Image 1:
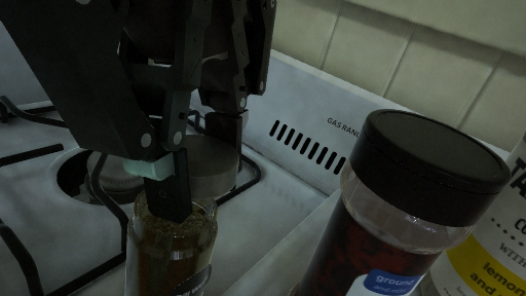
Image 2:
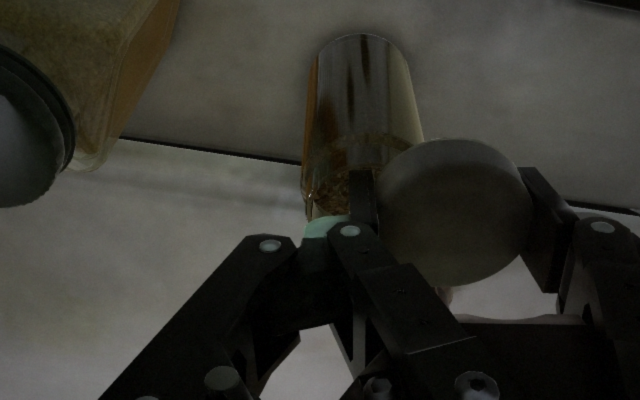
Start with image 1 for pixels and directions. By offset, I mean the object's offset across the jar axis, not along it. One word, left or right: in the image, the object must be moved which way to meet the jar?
left
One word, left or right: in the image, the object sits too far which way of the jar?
right
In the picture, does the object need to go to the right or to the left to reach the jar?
It needs to go to the left.
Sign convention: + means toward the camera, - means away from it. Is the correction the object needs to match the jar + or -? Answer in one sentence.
The correction is +.
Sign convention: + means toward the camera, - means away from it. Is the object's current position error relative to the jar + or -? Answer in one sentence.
The error is -.
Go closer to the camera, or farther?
Closer.
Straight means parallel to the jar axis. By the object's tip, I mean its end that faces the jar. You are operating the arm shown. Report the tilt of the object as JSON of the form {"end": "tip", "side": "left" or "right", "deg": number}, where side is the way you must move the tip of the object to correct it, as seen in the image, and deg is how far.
{"end": "tip", "side": "left", "deg": 5}
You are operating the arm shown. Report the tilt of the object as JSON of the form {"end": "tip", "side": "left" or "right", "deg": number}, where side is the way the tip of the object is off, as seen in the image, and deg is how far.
{"end": "tip", "side": "right", "deg": 5}
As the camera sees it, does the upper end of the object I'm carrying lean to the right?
No
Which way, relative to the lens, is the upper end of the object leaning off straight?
Away from the lens
